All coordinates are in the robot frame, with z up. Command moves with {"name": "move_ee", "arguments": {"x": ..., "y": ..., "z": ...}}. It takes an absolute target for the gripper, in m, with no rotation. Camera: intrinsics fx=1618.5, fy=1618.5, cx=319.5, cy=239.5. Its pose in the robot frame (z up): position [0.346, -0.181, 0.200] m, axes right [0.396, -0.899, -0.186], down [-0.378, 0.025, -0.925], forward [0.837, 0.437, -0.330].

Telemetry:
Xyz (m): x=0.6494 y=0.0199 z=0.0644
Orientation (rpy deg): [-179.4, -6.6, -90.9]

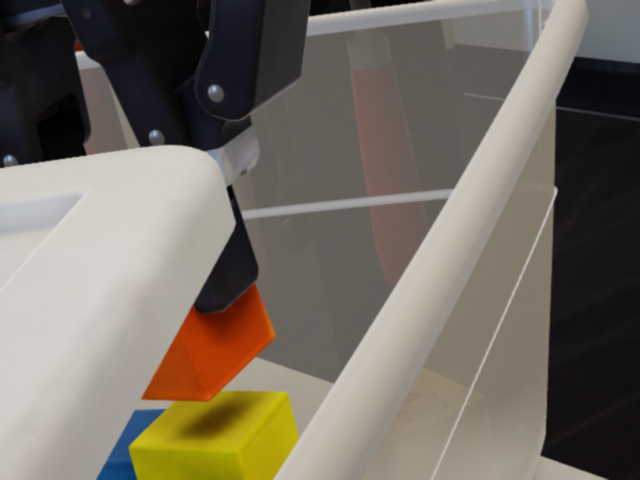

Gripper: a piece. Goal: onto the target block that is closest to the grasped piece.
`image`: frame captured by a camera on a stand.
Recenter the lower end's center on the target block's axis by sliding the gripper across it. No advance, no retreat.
{"name": "move_ee", "arguments": {"x": 0.6492, "y": 0.0201, "z": 0.0644}}
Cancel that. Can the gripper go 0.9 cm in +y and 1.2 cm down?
{"name": "move_ee", "arguments": {"x": 0.6494, "y": 0.0289, "z": 0.0524}}
